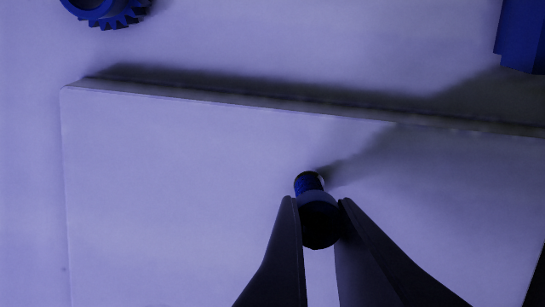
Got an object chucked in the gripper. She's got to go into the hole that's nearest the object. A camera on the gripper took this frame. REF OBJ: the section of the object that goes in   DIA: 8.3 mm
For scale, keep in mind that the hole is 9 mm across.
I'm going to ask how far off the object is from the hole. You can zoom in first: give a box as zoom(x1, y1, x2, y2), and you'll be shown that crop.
zoom(240, 150, 350, 260)
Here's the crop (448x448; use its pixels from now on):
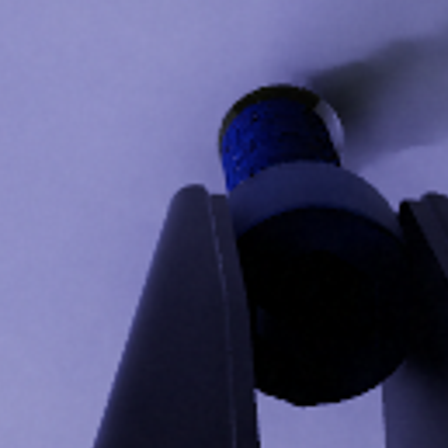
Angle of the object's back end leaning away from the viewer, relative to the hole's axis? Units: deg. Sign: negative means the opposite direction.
-4
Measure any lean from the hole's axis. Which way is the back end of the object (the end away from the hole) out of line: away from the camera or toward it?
Toward it
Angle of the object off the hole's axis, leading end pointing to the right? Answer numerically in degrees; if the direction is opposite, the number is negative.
-2
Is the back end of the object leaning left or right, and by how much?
Right, 2°
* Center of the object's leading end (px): [276, 149]
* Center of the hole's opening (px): [280, 142]
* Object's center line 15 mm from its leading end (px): [292, 225]
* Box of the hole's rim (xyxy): [219, 86, 341, 198]
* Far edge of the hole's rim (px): [287, 198]
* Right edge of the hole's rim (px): [342, 136]
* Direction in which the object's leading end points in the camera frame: [0.01, -0.26, 0.97]
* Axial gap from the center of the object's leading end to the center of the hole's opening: 1.4 mm
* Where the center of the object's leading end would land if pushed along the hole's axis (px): [275, 141]
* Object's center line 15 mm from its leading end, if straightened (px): [286, 241]
